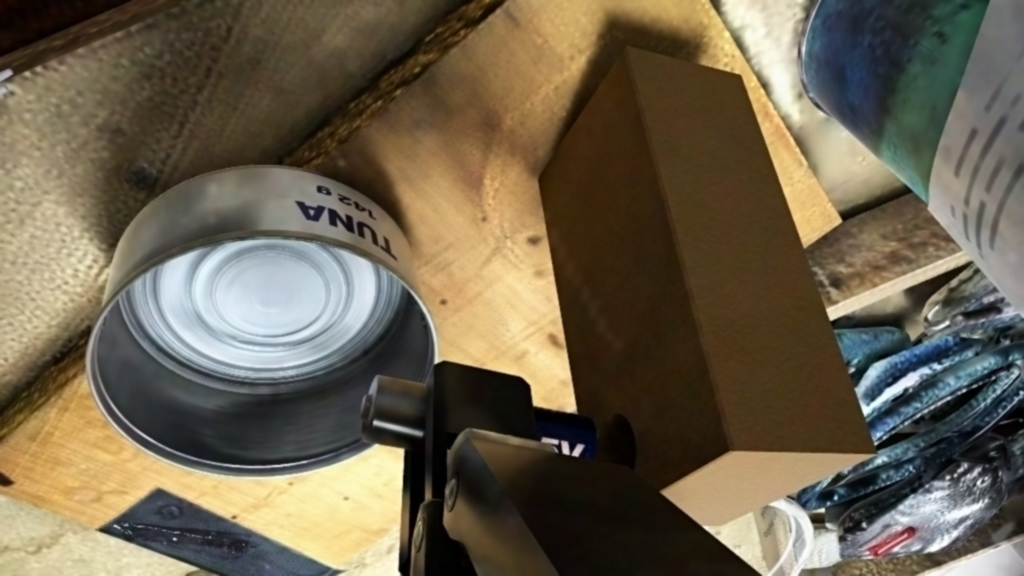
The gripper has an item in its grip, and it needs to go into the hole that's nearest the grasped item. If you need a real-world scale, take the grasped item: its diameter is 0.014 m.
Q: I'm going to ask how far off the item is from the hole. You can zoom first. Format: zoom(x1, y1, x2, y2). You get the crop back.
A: zoom(390, 216, 750, 576)
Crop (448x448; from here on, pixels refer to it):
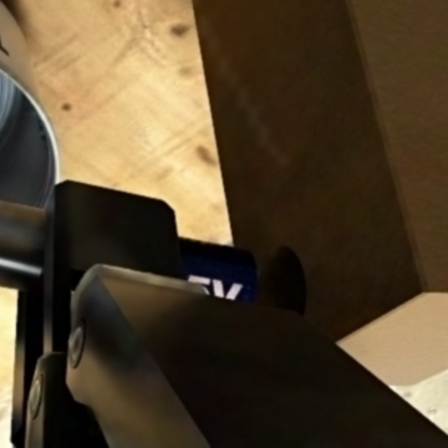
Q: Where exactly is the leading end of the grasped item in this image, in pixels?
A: [242, 288]
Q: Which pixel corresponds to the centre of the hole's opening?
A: [281, 292]
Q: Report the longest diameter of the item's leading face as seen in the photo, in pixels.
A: 79 px
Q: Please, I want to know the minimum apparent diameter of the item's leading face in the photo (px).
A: 31 px
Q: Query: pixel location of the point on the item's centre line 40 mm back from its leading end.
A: [26, 248]
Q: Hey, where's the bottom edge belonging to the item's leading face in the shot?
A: [236, 327]
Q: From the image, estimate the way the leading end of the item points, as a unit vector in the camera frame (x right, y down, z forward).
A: [0.94, 0.22, 0.27]
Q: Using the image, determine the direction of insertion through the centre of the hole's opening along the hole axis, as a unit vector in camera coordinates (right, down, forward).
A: [0.92, 0.10, 0.39]
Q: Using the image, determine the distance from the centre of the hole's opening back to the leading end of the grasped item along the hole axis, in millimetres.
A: 4.9 mm
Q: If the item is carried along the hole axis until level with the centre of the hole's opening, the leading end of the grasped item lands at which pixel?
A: [266, 288]
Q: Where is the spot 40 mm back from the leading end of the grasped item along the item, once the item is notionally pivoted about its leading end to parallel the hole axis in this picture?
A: [27, 283]
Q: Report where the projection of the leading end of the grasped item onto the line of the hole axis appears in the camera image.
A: [257, 291]
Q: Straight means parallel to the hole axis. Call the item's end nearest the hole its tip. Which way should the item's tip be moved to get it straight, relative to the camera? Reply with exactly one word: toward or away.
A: away
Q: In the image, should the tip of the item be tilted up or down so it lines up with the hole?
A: up
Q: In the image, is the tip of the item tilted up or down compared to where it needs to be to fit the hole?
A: down
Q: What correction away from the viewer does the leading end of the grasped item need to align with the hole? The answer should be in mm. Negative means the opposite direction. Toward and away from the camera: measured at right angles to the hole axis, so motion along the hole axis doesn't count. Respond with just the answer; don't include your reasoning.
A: -5.3
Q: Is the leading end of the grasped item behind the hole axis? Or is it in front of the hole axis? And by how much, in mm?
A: Behind, 5.3 mm
